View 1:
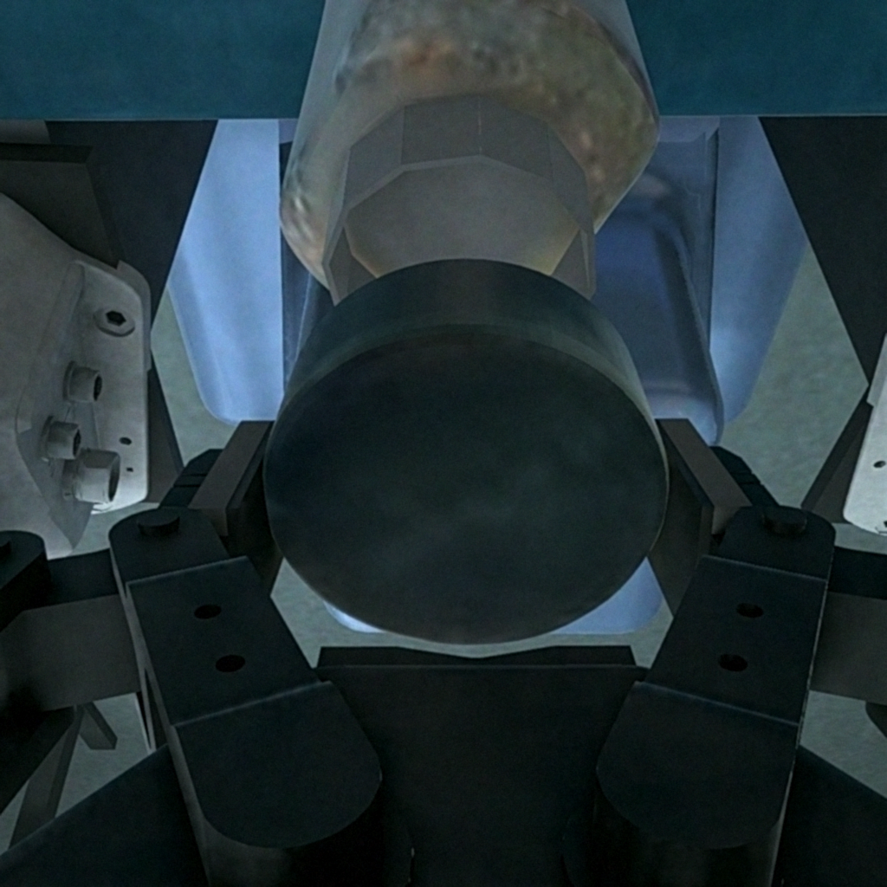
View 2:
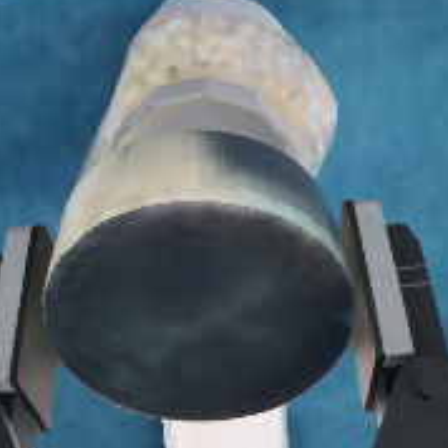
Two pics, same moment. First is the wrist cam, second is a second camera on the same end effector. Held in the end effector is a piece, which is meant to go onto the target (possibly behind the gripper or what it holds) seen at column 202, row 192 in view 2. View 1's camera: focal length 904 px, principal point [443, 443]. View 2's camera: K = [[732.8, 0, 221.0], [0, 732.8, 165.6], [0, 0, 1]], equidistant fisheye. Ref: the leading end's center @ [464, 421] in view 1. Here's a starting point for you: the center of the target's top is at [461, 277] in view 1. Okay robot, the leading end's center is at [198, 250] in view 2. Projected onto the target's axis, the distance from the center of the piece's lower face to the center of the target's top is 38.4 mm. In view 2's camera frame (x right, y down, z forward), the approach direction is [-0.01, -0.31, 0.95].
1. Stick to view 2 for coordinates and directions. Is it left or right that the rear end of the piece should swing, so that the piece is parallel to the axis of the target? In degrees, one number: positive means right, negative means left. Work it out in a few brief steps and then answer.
Leading end at [198, 250]
20 mm back along its center line: [198, 313]
If it were straight, that would be at [196, 293]
The difference has a component of 2.9 px right
At about 5.13 px/mm, that's 2.9 / 5.13 = 0.6 mm
Its rear end leans asin(0.6 / 20) = 2° that way, so its leading end points left
Answer: -2
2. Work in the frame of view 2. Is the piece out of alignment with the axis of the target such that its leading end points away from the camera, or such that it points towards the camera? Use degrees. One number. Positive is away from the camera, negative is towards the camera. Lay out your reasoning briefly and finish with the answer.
Leading end at [198, 250]
20 mm back along its center line: [198, 313]
If it were straight, that would be at [196, 293]
The difference has a component of 22.1 px away from the camera
At about 4.47 px/mm, that's 22.1 / 4.47 = 4.9 mm
Its rear end leans asin(4.9 / 20) = 14° that way, so its leading end points towards the camera
Answer: -14
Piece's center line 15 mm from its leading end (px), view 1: [465, 474]
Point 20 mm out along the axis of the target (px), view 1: [461, 346]
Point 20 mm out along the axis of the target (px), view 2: [201, 220]
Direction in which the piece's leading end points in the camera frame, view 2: [-0.03, -0.54, 0.84]
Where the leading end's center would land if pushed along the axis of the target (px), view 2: [200, 190]
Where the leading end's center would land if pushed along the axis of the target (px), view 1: [462, 279]
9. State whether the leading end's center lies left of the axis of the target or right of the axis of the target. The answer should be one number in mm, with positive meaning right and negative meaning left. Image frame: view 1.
0.3
